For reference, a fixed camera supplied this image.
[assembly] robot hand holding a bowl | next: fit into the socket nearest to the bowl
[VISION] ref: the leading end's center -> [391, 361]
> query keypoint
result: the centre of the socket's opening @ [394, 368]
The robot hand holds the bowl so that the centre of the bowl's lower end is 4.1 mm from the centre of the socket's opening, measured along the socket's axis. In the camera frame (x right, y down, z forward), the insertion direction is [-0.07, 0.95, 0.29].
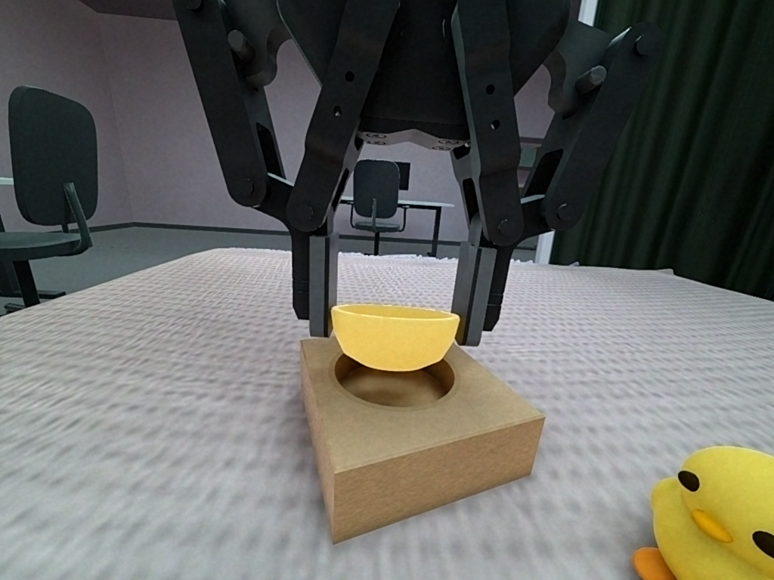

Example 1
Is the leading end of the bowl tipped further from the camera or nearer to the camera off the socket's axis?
nearer
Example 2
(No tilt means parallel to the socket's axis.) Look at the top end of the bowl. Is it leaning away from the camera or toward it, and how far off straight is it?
Away from the camera, 15 degrees
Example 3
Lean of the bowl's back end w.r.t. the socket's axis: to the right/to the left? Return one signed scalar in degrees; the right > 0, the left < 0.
-1
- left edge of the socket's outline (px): [335, 362]
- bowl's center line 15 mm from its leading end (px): [394, 323]
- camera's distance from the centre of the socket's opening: 12.8 cm
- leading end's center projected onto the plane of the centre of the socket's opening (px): [390, 370]
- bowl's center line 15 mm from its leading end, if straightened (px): [394, 325]
